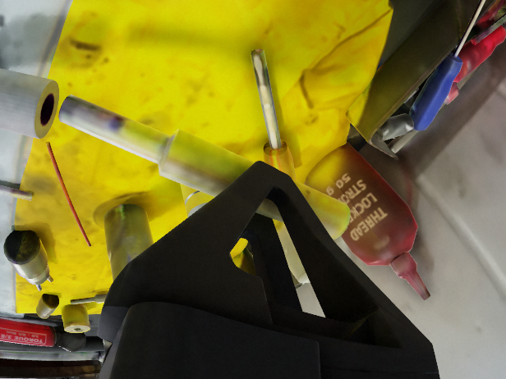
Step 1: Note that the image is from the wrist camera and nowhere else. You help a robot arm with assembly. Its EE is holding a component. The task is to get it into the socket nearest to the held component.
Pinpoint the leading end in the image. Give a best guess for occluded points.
[64, 107]

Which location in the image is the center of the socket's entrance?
[47, 109]

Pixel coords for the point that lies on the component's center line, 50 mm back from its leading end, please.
[192, 161]

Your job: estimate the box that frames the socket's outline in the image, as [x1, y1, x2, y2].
[40, 94, 53, 125]

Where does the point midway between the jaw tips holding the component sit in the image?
[262, 188]

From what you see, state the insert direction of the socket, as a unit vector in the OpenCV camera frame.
[-0.89, -0.22, -0.40]

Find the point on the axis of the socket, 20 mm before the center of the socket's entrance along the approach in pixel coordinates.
[96, 121]

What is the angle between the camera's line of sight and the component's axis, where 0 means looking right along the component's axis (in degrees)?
71°

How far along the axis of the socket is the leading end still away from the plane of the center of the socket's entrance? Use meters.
0.007 m

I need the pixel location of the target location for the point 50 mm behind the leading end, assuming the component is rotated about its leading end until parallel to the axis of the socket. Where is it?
[198, 142]

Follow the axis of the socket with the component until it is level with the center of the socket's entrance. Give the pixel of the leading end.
[46, 103]

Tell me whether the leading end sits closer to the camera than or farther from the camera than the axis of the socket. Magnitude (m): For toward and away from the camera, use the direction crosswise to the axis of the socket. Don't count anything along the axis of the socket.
closer, 0.002 m

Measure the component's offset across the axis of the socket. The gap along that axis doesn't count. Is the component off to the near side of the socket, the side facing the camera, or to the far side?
near
